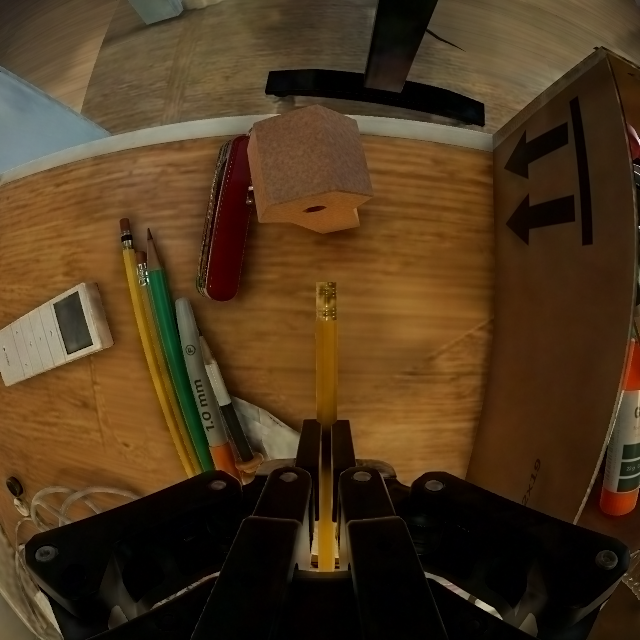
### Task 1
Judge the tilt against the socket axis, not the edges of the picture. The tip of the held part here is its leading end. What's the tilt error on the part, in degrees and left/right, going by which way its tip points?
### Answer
10° right

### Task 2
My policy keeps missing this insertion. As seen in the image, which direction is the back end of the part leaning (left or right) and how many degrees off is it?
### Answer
Left, 10 degrees

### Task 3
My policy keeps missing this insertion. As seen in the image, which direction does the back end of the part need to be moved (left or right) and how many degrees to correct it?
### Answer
Right, 10 degrees

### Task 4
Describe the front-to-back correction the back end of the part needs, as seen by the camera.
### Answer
Leaning away from the camera

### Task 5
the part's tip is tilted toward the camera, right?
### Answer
no

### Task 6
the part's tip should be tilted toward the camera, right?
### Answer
yes

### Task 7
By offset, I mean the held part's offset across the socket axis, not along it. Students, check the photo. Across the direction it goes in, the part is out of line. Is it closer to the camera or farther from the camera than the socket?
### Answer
Farther
